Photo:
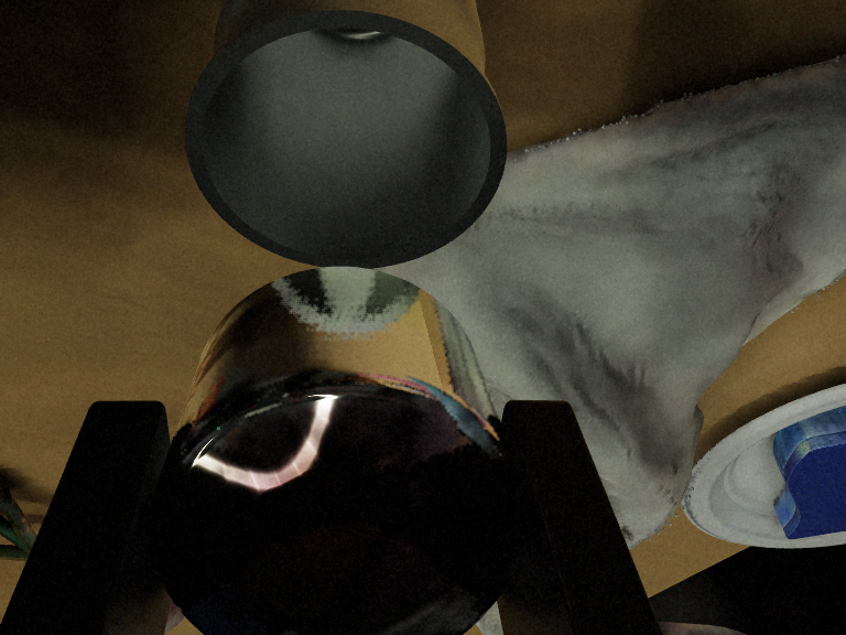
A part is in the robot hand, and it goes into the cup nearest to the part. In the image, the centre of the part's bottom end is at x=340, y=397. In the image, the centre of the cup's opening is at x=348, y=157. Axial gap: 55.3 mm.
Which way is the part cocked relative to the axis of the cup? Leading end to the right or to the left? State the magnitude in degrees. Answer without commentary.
1° left

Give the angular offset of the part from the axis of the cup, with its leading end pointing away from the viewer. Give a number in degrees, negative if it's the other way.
27

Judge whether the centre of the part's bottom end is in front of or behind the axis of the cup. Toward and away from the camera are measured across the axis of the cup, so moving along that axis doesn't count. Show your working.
Leading end at x=340, y=397, cup at x=348, y=157
Gap along the axis ≈ 55.3 mm
Pushed straight in, it lands at x=350, y=139
Its miss has a component of 18.0 px toward the viewer
Scale that way ≈ 4.48 px/mm
Offset = 18.0 / 4.48 = 4.0 mm
=> In front
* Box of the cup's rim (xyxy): [203, 26, 490, 257]
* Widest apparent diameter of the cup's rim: 288 px
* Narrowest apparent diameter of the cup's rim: 229 px
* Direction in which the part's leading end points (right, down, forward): [-0.09, -0.39, 0.92]
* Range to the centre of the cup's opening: 14.7 cm
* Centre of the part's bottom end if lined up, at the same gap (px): x=338, y=414
